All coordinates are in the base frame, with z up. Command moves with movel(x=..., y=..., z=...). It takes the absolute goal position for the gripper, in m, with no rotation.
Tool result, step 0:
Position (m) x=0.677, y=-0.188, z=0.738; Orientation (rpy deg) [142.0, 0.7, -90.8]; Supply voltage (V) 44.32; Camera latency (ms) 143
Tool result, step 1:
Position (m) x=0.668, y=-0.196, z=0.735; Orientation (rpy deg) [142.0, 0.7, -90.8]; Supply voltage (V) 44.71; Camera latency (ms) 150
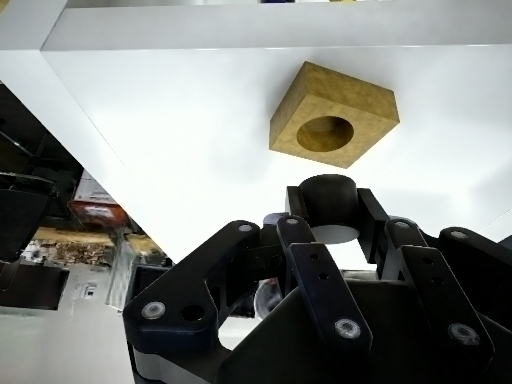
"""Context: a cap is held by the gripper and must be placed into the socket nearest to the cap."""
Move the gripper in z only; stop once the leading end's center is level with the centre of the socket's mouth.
movel(x=0.668, y=-0.196, z=0.704)
